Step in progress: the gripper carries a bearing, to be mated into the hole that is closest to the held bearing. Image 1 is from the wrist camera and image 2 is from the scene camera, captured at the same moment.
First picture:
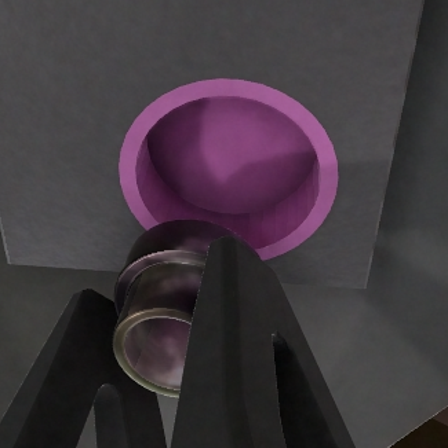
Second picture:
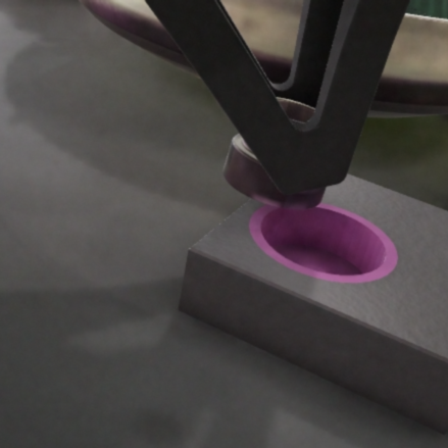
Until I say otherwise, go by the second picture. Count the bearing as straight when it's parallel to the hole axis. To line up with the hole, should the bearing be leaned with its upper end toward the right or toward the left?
Its upper end should be leaned toward the left.

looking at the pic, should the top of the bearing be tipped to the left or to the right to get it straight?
left

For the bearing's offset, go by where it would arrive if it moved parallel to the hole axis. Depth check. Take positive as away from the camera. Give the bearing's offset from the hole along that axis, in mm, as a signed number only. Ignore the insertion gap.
+8.4

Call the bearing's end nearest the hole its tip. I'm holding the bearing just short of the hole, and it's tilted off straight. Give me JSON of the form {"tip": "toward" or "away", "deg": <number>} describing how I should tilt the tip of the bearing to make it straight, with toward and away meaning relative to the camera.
{"tip": "away", "deg": 5}

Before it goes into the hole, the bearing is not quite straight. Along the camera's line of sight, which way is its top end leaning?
Away from the camera

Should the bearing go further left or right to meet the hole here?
right

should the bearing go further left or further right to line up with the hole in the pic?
further right
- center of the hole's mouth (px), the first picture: [226, 180]
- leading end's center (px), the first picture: [197, 277]
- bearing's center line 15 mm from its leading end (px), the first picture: [177, 337]
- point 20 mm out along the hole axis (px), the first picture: [216, 258]
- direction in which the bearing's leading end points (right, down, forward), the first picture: [0.21, -0.57, 0.80]
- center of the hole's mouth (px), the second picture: [323, 237]
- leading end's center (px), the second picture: [271, 186]
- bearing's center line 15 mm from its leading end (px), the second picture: [290, 128]
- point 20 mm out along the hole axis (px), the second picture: [346, 160]
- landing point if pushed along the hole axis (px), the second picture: [267, 205]
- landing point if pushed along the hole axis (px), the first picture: [200, 257]
